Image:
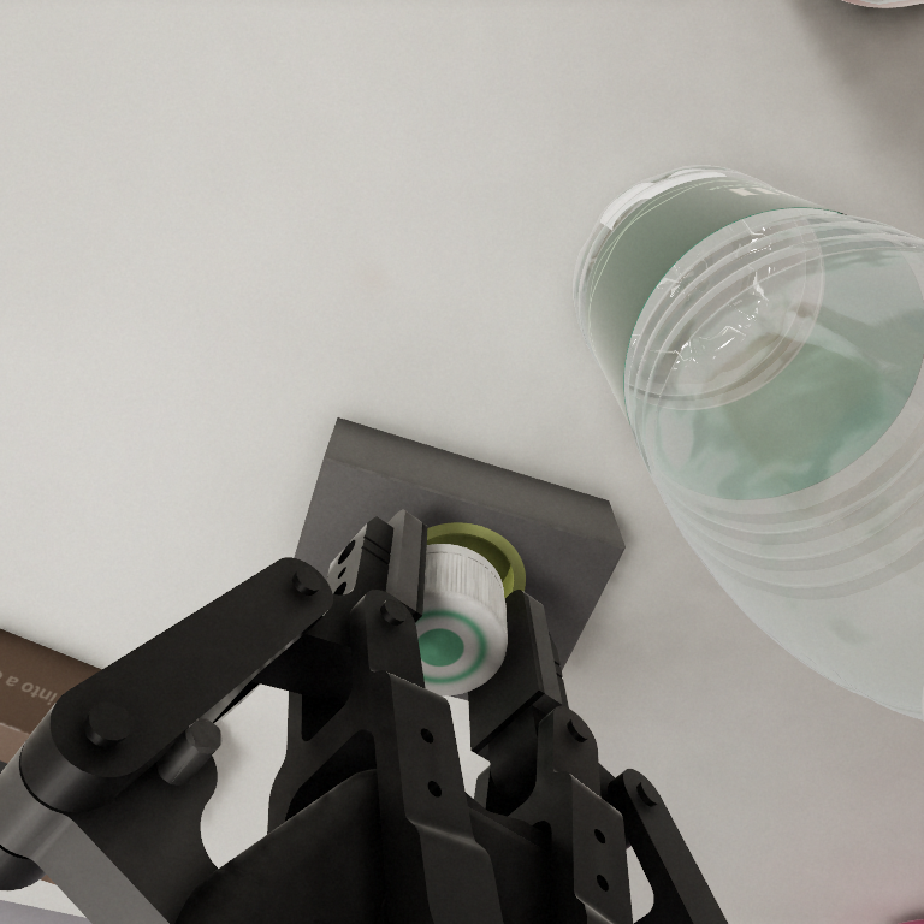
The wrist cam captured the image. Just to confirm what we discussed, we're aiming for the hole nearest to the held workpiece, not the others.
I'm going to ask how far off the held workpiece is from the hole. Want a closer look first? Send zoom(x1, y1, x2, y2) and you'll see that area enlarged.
zoom(240, 340, 630, 730)
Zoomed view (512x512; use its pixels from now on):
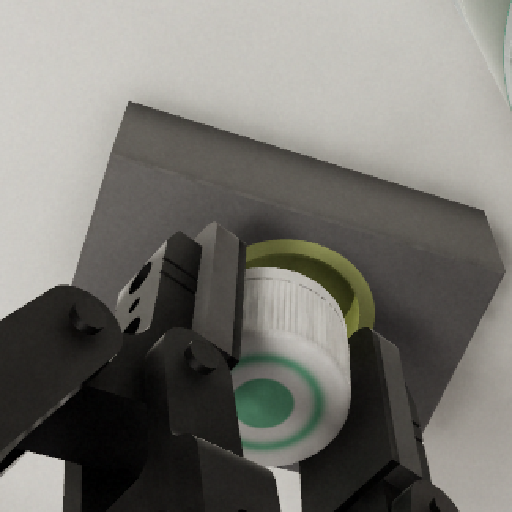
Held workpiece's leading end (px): [265, 334]
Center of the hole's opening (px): [285, 316]
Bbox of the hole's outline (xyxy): [211, 253, 358, 376]
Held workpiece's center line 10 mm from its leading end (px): [264, 367]
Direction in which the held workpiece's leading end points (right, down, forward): [0.00, -0.45, 0.89]
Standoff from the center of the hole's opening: 28.7 mm
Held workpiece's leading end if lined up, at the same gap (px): [285, 402]
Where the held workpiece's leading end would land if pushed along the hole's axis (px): [267, 253]
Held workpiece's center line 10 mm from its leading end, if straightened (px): [264, 367]
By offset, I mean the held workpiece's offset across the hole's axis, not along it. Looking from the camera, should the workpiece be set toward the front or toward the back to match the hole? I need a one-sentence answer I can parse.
It should be set toward the back.
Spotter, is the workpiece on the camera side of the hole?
Yes
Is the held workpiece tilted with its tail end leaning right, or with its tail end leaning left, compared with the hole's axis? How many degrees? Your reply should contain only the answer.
1 degree left
